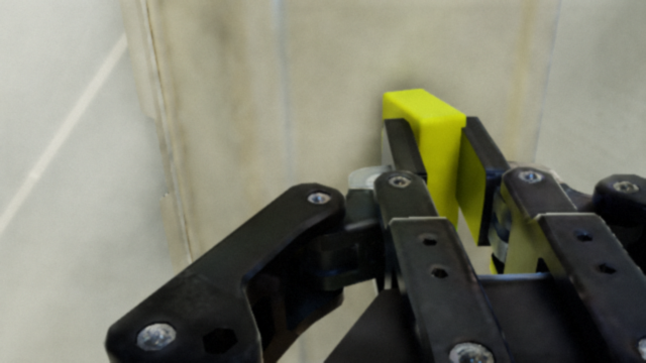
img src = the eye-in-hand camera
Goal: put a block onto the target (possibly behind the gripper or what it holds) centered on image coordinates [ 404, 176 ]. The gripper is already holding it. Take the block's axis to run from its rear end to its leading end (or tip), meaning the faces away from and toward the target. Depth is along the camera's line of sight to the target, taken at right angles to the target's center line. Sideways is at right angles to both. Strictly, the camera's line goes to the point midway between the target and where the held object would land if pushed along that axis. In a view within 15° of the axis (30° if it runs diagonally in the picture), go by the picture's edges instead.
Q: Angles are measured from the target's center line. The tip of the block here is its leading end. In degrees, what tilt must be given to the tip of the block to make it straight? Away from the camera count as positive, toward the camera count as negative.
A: -4°

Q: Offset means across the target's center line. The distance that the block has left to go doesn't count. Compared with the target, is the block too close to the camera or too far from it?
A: Too close

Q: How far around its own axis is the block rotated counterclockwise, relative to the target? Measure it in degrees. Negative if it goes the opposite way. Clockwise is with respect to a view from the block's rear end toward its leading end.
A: -1

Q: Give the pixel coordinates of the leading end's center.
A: x=399, y=173

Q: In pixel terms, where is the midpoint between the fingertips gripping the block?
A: x=427, y=149

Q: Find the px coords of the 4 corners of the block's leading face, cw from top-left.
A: x=381, y=91, x=422, y=87, x=415, y=244, x=379, y=251

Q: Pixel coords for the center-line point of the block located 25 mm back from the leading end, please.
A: x=433, y=206

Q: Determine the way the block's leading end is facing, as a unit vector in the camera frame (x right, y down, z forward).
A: [-0.28, -0.40, 0.87]

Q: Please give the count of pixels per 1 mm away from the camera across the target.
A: 2.3

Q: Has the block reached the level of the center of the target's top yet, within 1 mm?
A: no

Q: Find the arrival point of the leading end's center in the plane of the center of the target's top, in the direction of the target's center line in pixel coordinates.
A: x=393, y=167

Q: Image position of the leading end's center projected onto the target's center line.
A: x=410, y=182

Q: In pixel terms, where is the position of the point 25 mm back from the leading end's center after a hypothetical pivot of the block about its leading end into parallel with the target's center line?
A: x=433, y=211
